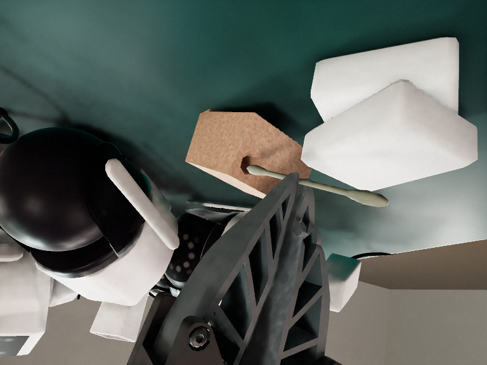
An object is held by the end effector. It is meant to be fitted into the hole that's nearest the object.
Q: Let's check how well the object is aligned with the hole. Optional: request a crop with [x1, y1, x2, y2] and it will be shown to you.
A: [190, 120, 290, 220]
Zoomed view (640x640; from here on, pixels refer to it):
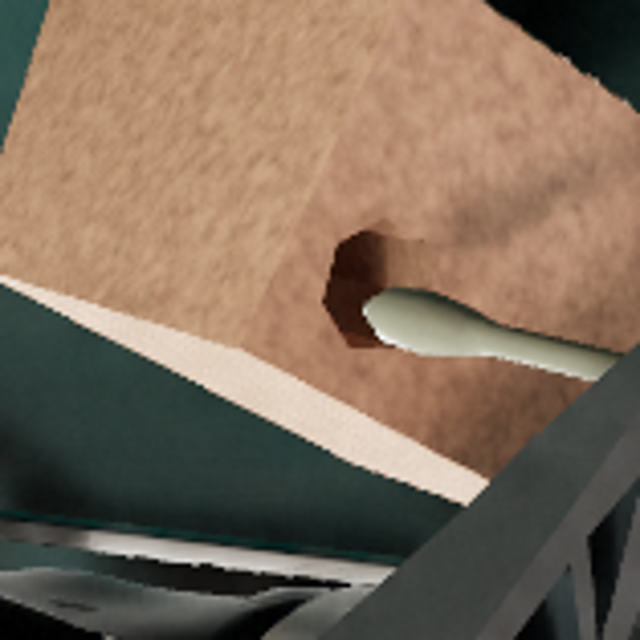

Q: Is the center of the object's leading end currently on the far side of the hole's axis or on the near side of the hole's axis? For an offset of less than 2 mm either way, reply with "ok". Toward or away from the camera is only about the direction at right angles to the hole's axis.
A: Near side

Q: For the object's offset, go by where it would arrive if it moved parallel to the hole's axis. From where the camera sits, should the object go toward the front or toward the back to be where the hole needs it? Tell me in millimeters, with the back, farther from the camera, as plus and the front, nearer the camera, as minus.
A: +5.8 mm
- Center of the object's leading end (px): (375, 309)
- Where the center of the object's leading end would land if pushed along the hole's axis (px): (312, 293)
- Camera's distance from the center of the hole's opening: 16.7 cm
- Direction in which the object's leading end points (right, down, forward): [-0.55, -0.18, 0.82]
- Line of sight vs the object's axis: 35°
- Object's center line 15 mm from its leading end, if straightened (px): (501, 342)
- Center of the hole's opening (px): (379, 286)

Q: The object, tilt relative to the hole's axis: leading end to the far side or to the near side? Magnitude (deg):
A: 0°

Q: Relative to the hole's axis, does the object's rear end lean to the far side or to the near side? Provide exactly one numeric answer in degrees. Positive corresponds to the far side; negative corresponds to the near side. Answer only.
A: 0
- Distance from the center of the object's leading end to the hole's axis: 6.0 mm
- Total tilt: 0°
